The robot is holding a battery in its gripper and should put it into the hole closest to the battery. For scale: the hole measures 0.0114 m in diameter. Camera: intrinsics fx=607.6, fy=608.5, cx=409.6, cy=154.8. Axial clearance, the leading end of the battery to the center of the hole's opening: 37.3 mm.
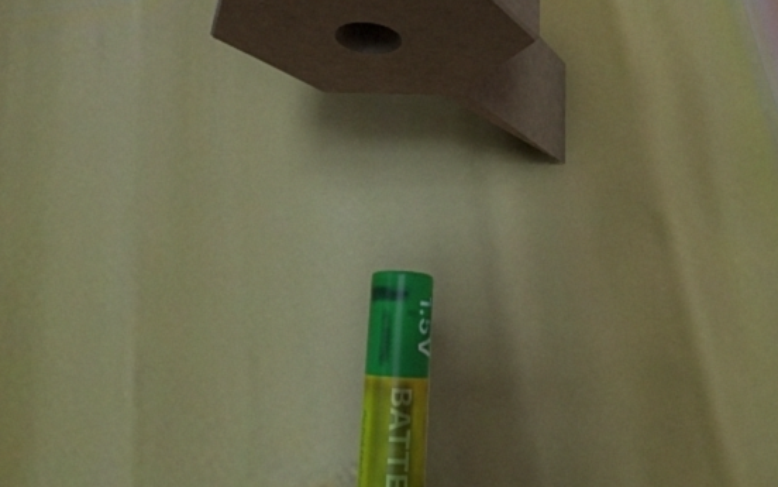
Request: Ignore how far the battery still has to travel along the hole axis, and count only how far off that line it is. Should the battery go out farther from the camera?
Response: No
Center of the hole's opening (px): (368,38)
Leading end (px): (402,273)
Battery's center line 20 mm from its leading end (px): (395,402)
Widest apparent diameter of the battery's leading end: 62 px
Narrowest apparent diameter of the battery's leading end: 7 px
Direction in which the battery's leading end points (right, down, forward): [0.05, -0.95, 0.30]
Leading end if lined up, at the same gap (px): (345,262)
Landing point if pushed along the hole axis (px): (418,68)
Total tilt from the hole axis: 2°
